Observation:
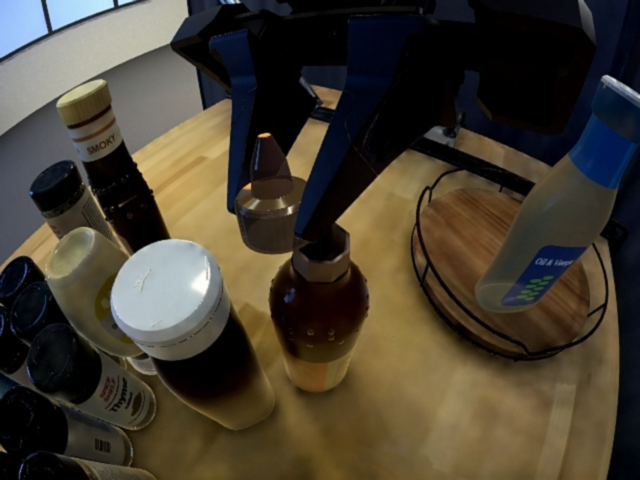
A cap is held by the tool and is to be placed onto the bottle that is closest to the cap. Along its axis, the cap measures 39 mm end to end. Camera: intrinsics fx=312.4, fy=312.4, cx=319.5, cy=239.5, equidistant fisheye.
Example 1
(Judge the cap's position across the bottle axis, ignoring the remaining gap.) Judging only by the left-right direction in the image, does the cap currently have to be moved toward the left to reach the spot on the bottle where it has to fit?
No

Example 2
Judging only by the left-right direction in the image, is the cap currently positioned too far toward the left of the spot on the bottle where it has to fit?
Yes

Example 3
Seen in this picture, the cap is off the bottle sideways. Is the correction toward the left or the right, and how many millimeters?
Toward the right, 17 mm

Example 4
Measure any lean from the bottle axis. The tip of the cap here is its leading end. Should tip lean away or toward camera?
away

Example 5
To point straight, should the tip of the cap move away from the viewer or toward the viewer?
away

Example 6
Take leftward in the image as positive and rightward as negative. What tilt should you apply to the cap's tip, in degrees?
5°

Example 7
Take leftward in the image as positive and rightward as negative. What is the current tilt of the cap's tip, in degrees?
-5°
